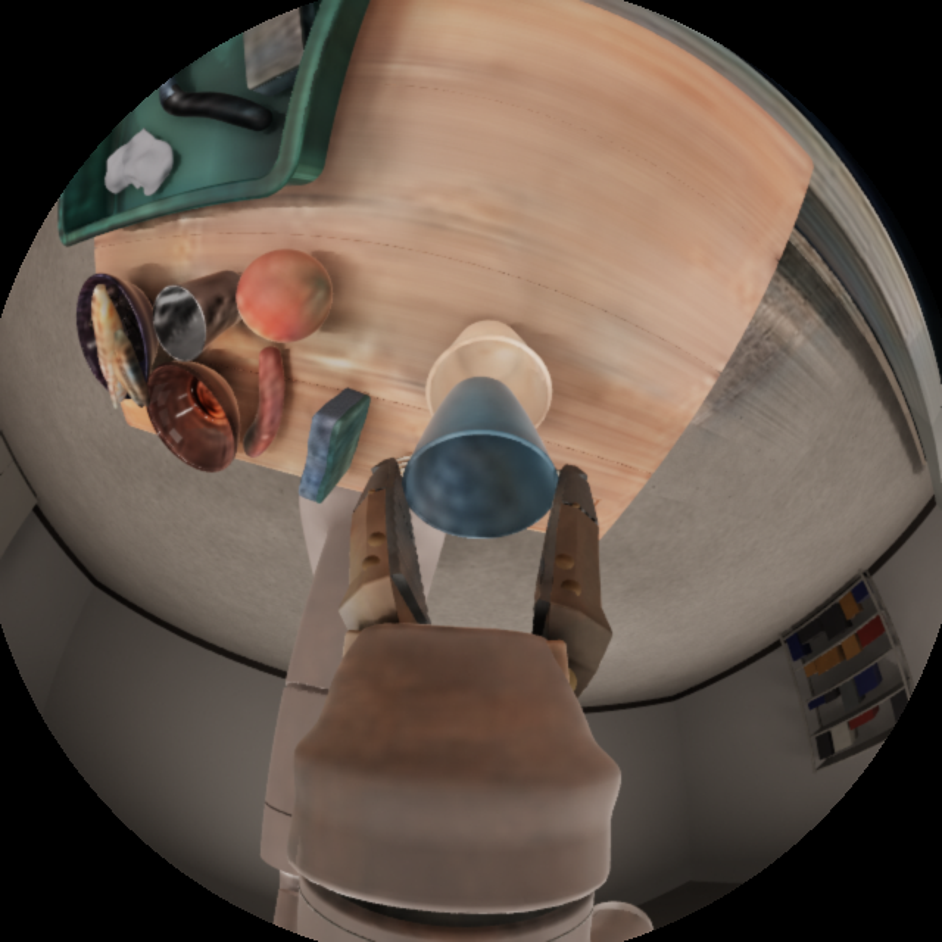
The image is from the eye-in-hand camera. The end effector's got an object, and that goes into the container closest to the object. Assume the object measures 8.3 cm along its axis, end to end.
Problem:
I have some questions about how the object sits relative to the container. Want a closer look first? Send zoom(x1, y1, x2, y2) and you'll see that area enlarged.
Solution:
zoom(340, 230, 590, 480)
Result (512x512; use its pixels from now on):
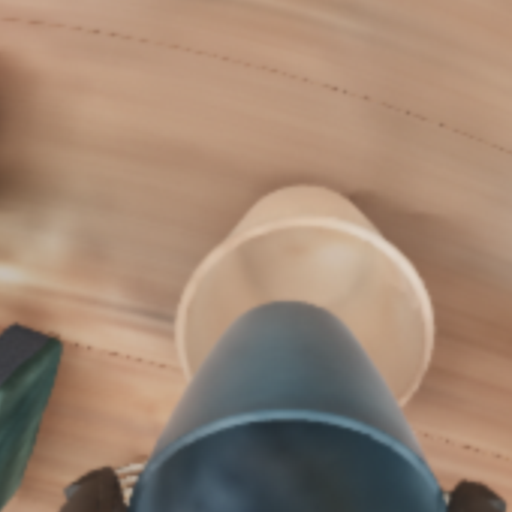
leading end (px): (288, 360)
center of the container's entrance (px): (304, 343)
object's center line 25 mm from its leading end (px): (287, 403)
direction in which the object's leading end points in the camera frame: [0.03, -0.69, 0.72]
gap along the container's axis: 3 mm
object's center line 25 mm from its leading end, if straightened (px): (287, 400)
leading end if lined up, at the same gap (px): (305, 347)
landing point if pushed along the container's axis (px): (288, 356)
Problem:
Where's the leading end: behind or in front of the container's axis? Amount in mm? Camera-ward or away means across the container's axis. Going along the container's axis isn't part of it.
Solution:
5 mm behind
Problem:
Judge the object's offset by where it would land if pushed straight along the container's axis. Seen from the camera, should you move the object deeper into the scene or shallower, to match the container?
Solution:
Shallower
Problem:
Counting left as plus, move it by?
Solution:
-6 mm
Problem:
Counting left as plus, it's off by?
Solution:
6 mm
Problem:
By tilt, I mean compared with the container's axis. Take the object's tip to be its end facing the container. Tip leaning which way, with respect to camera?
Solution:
Toward the camera.
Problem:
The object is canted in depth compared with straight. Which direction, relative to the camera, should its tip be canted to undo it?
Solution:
Away from the camera
